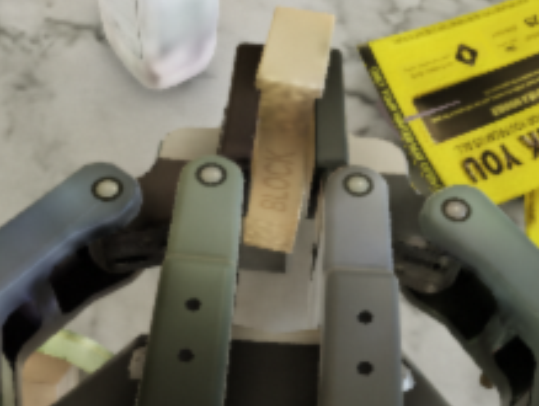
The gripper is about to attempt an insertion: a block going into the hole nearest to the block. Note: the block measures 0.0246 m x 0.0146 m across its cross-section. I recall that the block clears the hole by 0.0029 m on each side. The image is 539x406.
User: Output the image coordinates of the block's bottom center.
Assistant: (274, 215)

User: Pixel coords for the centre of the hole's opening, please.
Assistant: (262, 231)

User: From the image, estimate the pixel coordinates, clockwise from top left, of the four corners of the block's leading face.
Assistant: (259, 179), (305, 187), (291, 254), (242, 244)

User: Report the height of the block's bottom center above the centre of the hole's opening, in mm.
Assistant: 17.4

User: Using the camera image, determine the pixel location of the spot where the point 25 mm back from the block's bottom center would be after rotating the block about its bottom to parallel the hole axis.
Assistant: (281, 169)

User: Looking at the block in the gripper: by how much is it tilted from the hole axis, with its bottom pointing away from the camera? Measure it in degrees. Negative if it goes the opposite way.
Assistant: 1.0

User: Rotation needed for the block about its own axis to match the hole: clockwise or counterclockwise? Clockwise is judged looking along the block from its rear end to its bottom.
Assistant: Counterclockwise

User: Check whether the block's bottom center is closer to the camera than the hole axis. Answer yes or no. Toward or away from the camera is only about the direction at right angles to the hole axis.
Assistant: Yes

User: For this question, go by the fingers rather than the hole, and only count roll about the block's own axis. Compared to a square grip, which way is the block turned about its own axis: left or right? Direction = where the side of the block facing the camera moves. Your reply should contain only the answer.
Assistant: Left
